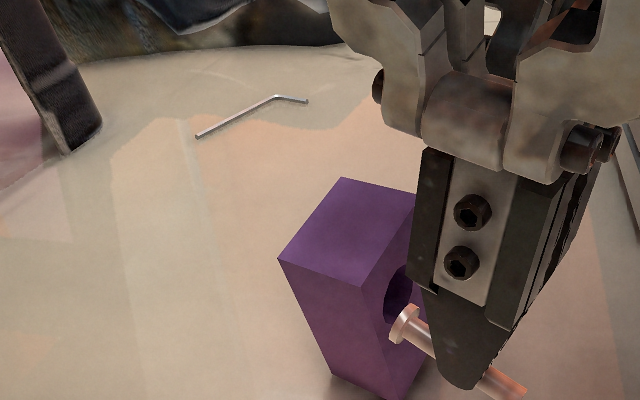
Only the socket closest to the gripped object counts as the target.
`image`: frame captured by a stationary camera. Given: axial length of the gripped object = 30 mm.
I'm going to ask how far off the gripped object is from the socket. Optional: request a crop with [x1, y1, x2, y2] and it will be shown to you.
[280, 100, 580, 400]
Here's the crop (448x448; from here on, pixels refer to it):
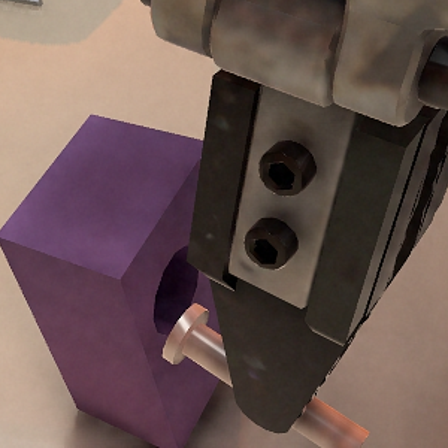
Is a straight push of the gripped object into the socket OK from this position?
Not yet. Swing the gripped object's rear end 13° toward the top of the picture and 8° nearer to the camera, pivoting on its leading end. Shift the gripped object 6 mm toward the top of the picture and 8 mm further from the camera. Then guide it straight in.
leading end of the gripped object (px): (180, 330)
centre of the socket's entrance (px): (177, 290)
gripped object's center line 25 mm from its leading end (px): (326, 427)
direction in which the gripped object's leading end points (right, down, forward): [-0.77, -0.46, 0.44]
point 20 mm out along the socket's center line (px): (291, 330)
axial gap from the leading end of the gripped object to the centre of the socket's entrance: 6 mm
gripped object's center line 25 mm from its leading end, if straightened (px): (339, 389)
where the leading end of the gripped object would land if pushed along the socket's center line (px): (147, 317)
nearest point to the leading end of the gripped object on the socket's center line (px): (209, 301)
